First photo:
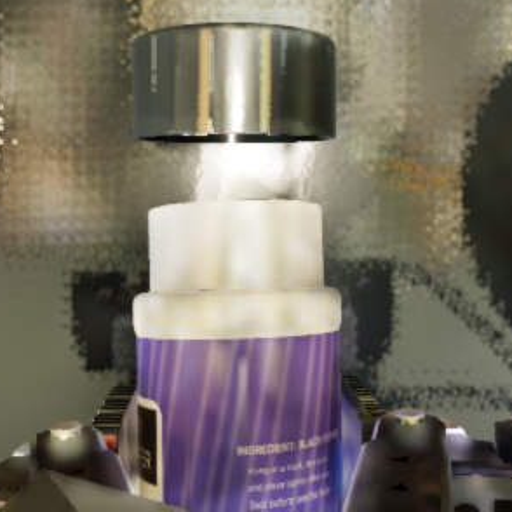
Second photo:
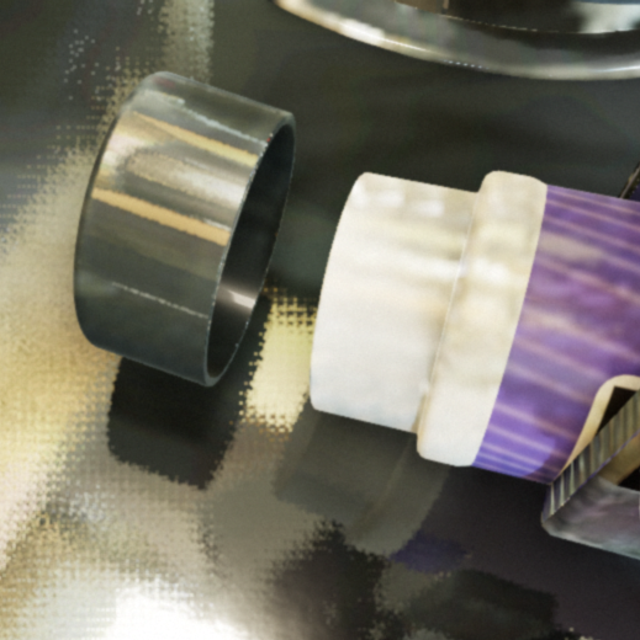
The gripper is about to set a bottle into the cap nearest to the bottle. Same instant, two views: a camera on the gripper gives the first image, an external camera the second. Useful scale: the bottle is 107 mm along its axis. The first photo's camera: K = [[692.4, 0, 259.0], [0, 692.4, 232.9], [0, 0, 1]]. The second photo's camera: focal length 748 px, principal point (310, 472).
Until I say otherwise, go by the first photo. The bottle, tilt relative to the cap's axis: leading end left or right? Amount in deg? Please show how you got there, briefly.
Leading end at (235, 209)
50 mm back along its center line: (240, 437)
If it were straight, that would be at (235, 427)
The difference has a component of 4.6 px right
At about 4.47 px/mm, that's 4.6 / 4.47 = 1.0 mm
Its back end leans asin(1.0 / 50) = 1° that way, so its leading end points left
Answer: 1 degree left
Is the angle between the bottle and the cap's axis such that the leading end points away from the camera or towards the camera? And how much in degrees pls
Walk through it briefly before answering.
If it were straight, the bottle would be seen about 93° from end-on
It's seen about 84° from end-on
Its back end leans 93 - 84 = 9° towards the camera, so its leading end points away from the camera
Answer: 9 degrees away
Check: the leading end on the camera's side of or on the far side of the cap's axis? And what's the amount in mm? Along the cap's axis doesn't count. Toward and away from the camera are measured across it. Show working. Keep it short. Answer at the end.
The first photo: leading end at (235, 209), cap at (234, 139)
The second photo: leading end at (340, 295), cap at (251, 257)
Let g be the gap along the axis, d the offset away from the first photo's camera, and s the offset to the right in the first photo
s ≈ 0.1 mm
In the first photo it looks 15.7 mm out along the axis: 1.0 g + 0.05 d = 15.7
In the second photo it looks 1.0 mm across the axis (down is positive): 0.62 d - 0.79 s = 1.0
Solving: g = 15.6 mm, d = 1.7 mm
Answer: 1.7 mm to the far side
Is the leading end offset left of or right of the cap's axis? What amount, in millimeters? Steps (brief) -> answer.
Leading end at (235, 209), cap at (234, 139)
Gap along the axis ≈ 15.6 mm
Pushed straight in, it lands at (235, 139)
Its miss has a component of 0.6 px right
Scale that way ≈ 4.54 px/mm
Offset = 0.6 / 4.54 = 0.1 mm
Answer: 0.1 mm right
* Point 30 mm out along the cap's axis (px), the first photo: (234, 274)
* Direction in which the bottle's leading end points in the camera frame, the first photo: [-0.03, -1.00, 0.08]
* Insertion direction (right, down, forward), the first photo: [0.00, -1.00, -0.09]
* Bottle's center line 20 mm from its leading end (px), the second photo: (461, 321)
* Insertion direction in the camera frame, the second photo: [-0.94, -0.33, 0.00]
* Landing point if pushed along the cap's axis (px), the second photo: (251, 263)
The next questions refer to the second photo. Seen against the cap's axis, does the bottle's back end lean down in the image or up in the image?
Up
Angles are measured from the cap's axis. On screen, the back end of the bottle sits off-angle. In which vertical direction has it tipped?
Up
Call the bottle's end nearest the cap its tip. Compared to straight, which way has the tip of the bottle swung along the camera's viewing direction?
Away from the camera
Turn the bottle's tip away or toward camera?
toward
